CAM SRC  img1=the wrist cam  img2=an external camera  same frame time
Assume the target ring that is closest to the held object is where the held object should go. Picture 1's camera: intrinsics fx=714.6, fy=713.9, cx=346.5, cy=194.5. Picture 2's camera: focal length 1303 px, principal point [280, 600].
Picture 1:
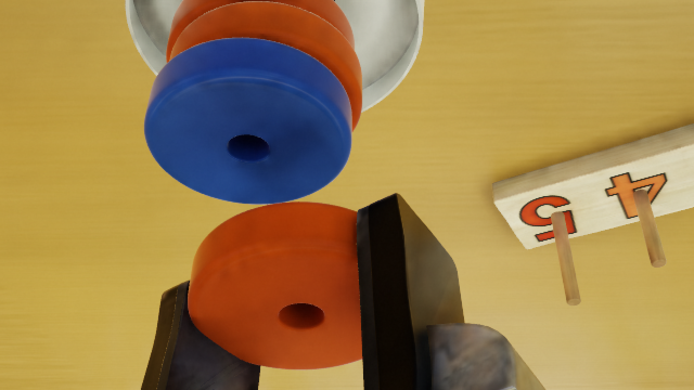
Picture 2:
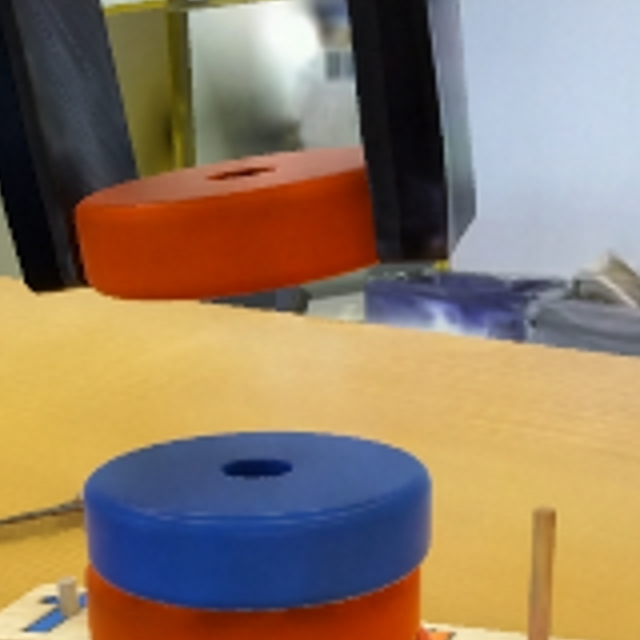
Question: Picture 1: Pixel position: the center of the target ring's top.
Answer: [248, 149]
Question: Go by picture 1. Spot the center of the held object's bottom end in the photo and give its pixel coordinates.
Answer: [302, 269]
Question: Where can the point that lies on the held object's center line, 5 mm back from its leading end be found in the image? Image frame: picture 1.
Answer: [301, 292]
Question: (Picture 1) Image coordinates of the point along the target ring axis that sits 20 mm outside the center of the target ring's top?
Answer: [238, 243]
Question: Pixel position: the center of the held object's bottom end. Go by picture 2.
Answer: [255, 264]
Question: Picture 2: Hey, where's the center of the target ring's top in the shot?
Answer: [256, 467]
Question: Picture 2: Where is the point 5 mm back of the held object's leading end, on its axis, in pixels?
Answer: [248, 218]
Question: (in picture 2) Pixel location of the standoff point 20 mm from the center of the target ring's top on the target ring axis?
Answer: [248, 277]
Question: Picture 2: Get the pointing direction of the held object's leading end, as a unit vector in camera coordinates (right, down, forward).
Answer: [0.15, 0.91, 0.40]
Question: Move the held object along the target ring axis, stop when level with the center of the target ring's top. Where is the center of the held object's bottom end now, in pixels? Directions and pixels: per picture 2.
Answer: [262, 437]
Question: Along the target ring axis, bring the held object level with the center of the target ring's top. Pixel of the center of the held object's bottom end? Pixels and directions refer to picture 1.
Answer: [305, 179]
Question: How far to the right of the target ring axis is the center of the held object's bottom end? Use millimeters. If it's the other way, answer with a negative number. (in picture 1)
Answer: 11
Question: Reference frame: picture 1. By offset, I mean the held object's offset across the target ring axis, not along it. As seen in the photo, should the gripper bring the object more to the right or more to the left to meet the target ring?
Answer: It should bring it more to the left.
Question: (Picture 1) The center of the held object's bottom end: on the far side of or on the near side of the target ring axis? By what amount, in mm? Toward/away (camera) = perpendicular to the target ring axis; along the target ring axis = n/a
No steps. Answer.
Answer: 8 mm to the far side
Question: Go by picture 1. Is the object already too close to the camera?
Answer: No
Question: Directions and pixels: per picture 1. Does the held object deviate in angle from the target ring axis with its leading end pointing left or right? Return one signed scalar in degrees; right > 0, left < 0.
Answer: -1
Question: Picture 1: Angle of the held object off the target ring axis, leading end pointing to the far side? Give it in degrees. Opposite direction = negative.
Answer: 7
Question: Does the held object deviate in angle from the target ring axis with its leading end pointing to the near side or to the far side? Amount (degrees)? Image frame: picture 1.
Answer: 7 degrees to the far side
